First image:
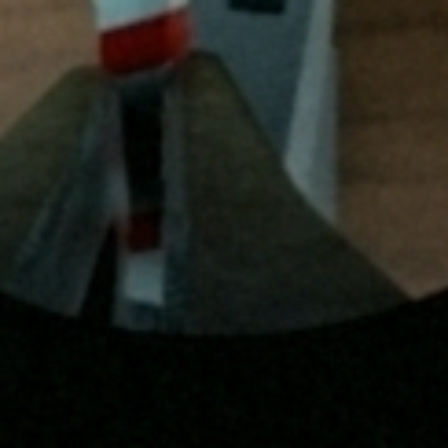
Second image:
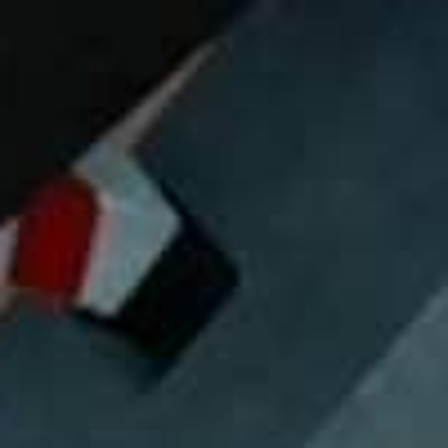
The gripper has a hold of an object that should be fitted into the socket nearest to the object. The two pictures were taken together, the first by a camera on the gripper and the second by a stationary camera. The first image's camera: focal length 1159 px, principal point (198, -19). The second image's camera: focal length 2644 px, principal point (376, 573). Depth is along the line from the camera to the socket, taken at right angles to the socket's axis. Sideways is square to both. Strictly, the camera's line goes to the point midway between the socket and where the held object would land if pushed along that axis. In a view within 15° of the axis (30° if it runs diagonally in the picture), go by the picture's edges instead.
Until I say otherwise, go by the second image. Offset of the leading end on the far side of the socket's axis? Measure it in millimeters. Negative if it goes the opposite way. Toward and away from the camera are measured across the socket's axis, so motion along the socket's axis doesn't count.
-2.0
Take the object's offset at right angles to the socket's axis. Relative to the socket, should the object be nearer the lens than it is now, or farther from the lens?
Farther
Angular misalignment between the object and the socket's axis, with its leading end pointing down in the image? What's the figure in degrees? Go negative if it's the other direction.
-6.6
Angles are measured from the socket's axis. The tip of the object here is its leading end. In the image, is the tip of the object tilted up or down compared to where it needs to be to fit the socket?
up
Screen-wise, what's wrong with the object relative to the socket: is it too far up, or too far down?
It's too far up on the screen.
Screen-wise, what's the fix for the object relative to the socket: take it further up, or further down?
Take it further down on the screen.
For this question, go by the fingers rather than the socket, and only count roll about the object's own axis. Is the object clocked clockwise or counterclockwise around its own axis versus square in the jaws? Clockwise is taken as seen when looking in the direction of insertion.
Clockwise
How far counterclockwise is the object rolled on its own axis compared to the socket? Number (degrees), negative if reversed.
-3.5
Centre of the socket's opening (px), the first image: (182, 296)
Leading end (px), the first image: (162, 281)
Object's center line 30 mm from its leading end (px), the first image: (145, 48)
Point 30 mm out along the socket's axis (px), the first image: (170, 103)
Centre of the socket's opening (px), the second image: (151, 292)
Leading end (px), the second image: (121, 234)
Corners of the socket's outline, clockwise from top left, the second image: (162, 180), (246, 277), (140, 406), (61, 306)
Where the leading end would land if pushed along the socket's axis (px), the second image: (192, 270)
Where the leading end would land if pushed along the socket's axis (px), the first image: (165, 315)
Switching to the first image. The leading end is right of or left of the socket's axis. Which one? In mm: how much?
Left, 2.0 mm
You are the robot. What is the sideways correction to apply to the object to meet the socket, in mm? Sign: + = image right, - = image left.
+2.0 mm
